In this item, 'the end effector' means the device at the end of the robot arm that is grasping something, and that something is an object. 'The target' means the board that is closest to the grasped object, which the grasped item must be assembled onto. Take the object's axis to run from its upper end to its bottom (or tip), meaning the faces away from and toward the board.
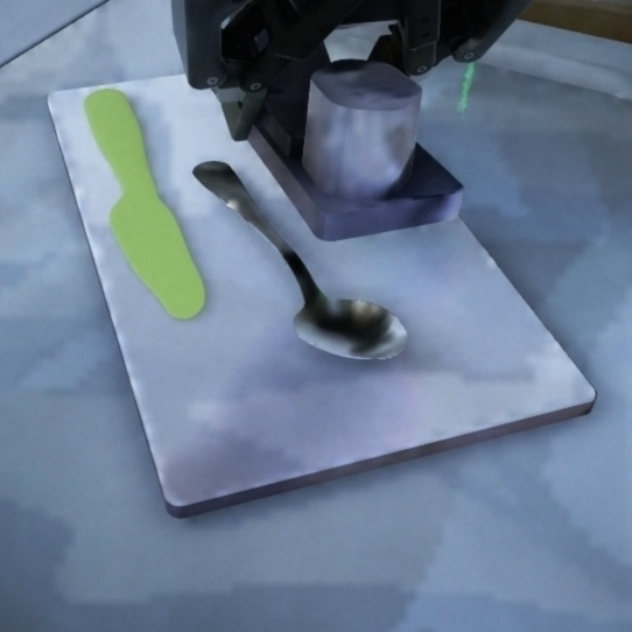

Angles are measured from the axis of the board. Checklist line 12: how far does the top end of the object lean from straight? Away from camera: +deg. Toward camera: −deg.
4.9°
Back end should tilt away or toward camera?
toward
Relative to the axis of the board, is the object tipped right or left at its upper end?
Right
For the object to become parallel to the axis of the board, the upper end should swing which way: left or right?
Left
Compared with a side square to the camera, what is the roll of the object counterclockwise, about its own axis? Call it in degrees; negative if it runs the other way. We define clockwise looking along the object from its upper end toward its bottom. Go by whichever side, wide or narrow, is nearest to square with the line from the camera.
+25.6
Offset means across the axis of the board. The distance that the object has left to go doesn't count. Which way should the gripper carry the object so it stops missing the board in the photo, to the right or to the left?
It should carry it to the left.
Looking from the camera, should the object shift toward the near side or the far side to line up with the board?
Near side
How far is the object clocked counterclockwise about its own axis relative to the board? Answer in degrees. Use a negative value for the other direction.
+1.7
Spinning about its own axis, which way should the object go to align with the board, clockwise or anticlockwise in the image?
It should go clockwise.
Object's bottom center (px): (318, 142)
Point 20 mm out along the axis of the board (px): (272, 174)
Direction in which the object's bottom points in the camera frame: [-0.06, 0.82, 0.57]
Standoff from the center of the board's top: 32.6 mm
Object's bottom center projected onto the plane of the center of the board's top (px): (314, 207)
